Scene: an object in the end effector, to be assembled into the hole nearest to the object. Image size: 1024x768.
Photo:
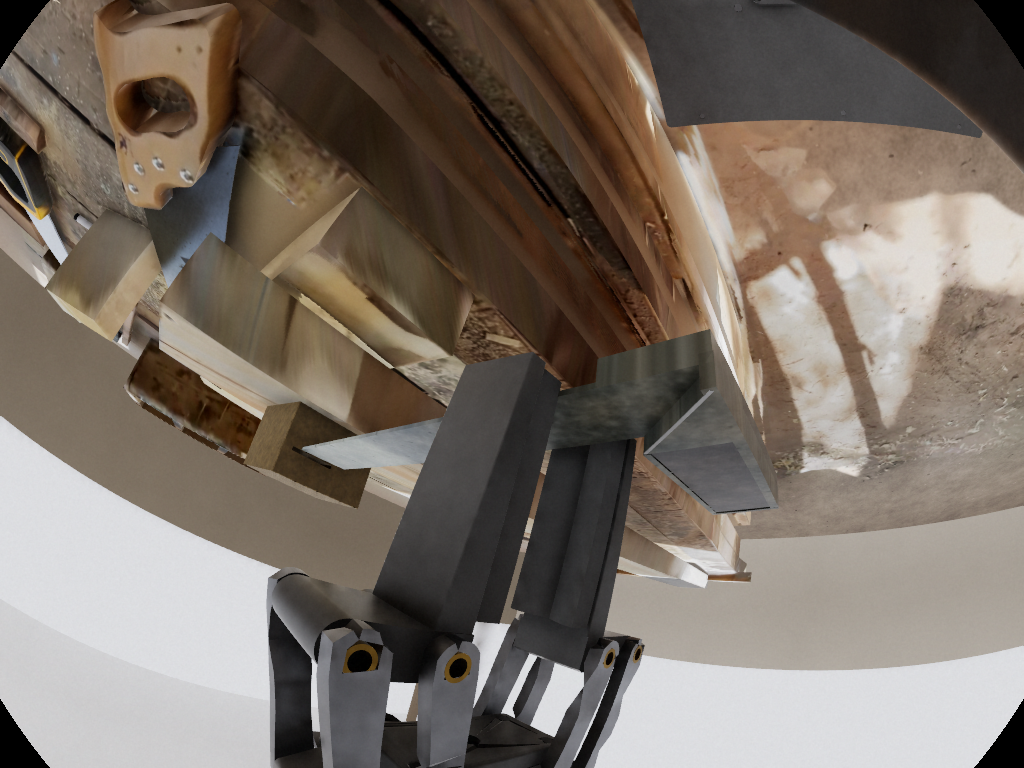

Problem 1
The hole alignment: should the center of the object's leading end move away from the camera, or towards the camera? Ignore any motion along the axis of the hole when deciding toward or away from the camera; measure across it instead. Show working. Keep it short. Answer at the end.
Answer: Leading end at (323, 458), hole at (312, 458)
Gap along the axis ≈ 18.0 mm
Pushed straight in, it lands at (309, 457)
Its miss has a component of 2.8 px towards the camera
Scale that way ≈ 1.49 px/mm
Offset = 2.8 / 1.49 = 1.9 mm
Answer: away
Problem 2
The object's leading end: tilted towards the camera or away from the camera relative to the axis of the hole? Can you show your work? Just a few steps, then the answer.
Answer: Leading end at (323, 458)
50 mm back along its center line: (365, 453)
If it were straight, that would be at (375, 463)
The difference has a component of 9.7 px towards the camera
At about 1.79 px/mm, that's 9.7 / 1.79 = 5.4 mm
Its rear end leans asin(5.4 / 50) = 6° that way, so its leading end points away from the camera
Answer: away
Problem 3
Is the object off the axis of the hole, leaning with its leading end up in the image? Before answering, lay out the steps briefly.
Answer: Leading end at (323, 458)
50 mm back along its center line: (365, 453)
If it were straight, that would be at (375, 463)
The difference has a component of 9.7 px up in the image
At about 2.21 px/mm, that's 9.7 / 2.21 = 4.4 mm
Its rear end leans asin(4.4 / 50) = 5° that way, so its leading end points down in the image
Answer: no
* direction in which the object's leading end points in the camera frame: [-0.75, 0.20, 0.64]
